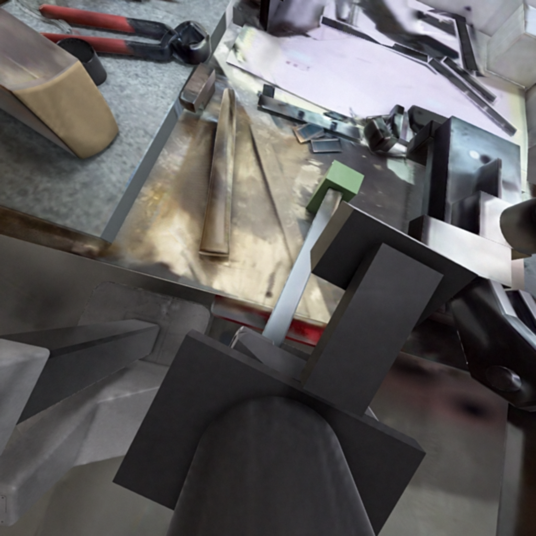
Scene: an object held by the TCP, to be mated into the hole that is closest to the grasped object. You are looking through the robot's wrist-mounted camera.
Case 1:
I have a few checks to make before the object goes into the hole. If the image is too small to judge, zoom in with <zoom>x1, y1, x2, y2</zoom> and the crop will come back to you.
<zoom>280, 150, 380, 250</zoom>
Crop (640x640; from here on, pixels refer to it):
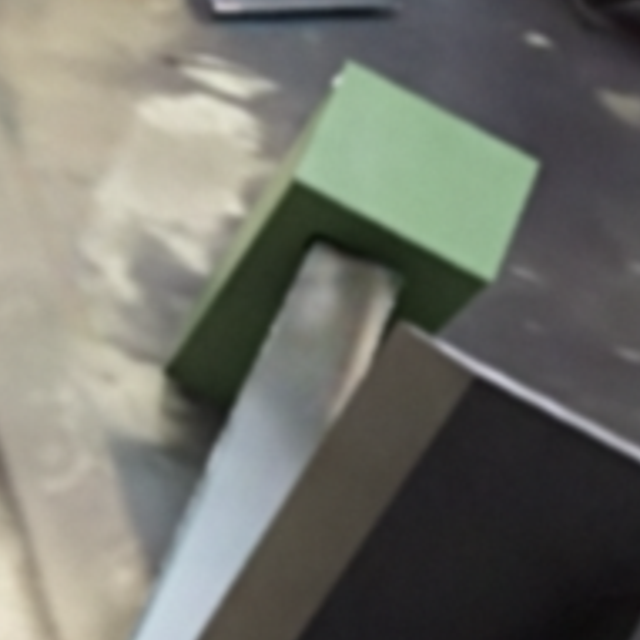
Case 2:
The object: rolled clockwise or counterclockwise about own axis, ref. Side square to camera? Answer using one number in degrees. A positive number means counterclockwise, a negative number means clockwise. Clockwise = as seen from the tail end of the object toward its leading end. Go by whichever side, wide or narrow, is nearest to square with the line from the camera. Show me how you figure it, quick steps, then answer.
Across its leading end, its midline runs from [312, 246] to [399, 283]
Square to the camera, that would run from [310, 249] to [401, 280]
So it's rolled about 6° clockwise
So: -6
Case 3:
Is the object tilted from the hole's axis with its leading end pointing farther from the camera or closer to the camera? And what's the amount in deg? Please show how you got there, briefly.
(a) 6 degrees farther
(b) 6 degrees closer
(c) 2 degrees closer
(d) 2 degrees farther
Leading end at [355, 264]
50 mm back along its center line: [269, 463]
If it were straight, that would be at [262, 478]
The difference has a component of 15.5 px closer to the camera
At about 3.1 px/mm, that's 15.5 / 3.1 = 5.0 mm
Its tail end leans asin(5.0 / 50) = 6° that way, so its leading end points farther from the camera
So: a
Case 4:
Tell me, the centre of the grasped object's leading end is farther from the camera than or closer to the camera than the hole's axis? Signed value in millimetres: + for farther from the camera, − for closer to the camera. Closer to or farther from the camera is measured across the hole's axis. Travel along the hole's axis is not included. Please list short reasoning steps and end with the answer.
Leading end at [355, 264], hole at [354, 264]
Gap along the axis ≈ 1.5 mm
Pushed straight in, it lands at [358, 258]
Its miss has a component of 6.4 px closer to the camera
Scale that way ≈ 3.81 px/mm
Offset = 6.4 / 3.81 = 1.7 mm
So: -1.7
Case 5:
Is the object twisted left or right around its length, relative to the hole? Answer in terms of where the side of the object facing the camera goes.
Left
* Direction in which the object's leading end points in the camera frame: [0.42, -0.84, 0.34]
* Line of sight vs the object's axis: 43 degrees
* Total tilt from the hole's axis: 6 degrees
